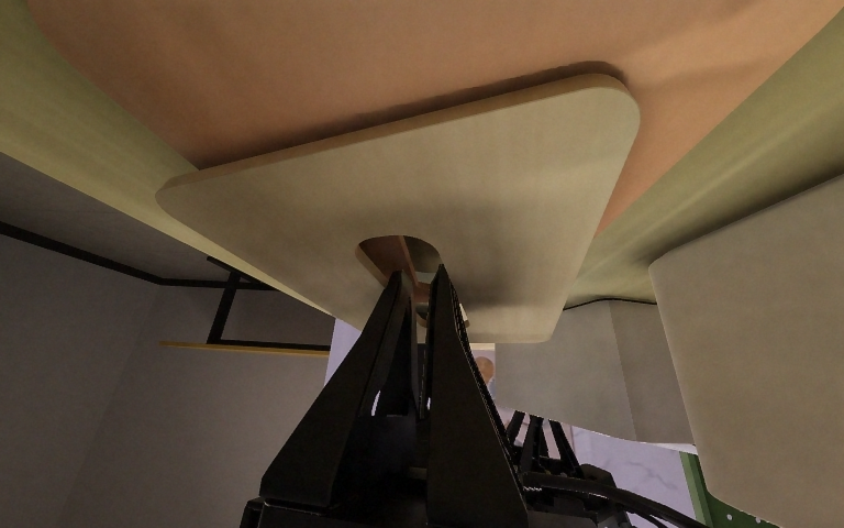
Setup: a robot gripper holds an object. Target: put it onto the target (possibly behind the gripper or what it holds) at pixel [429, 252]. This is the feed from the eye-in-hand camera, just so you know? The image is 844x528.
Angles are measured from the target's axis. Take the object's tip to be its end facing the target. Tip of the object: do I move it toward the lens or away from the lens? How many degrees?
Toward the lens, 8°
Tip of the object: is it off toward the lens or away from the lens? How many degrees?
Away from the lens, 8°
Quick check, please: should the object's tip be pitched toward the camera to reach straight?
Yes
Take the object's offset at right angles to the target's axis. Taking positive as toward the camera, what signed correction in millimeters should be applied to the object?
+12 mm
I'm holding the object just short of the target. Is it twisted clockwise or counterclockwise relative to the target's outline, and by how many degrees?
Counterclockwise, 12 degrees.
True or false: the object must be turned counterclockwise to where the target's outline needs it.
False
